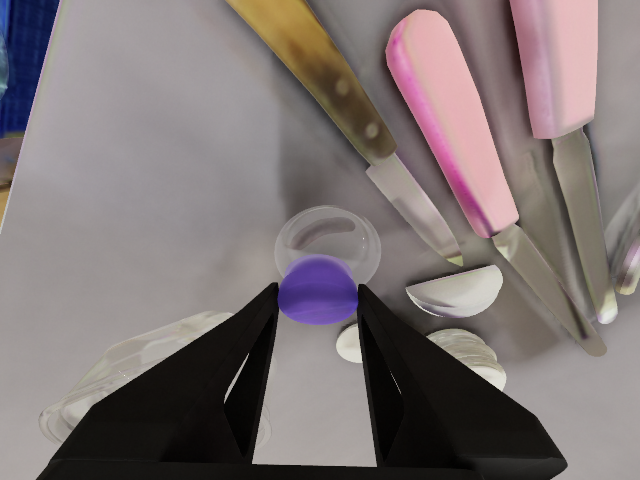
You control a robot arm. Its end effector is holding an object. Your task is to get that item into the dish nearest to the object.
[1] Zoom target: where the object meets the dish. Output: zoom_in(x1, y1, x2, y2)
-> zoom_in(220, 130, 460, 370)
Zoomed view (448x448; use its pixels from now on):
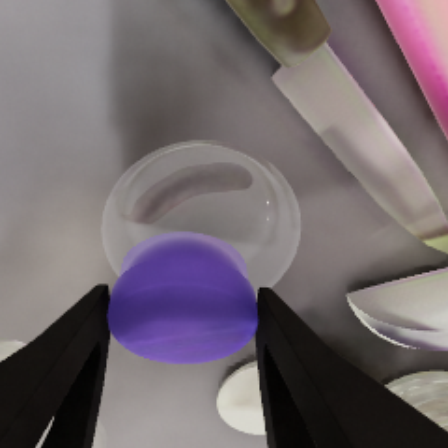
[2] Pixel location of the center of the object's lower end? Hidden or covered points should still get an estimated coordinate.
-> (183, 274)
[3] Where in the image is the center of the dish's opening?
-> (201, 235)
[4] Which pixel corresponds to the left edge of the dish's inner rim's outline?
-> (107, 239)
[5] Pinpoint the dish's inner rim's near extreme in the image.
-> (198, 145)
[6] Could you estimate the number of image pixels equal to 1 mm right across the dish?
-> 3.3
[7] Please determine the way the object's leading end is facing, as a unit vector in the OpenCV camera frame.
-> [0.02, -0.68, 0.73]
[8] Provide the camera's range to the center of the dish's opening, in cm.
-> 12.9 cm
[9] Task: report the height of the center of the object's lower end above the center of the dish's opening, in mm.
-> 6.5
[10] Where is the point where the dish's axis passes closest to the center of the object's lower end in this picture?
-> (202, 246)
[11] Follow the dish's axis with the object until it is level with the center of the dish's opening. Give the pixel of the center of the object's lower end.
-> (183, 262)
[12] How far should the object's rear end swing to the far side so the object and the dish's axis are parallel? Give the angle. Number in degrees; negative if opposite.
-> -16.7
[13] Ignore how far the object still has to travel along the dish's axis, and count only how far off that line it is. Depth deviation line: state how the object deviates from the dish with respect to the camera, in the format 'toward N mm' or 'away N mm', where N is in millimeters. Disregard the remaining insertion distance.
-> away 9.5 mm
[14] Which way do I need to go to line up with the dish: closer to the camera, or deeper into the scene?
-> Closer to the camera.
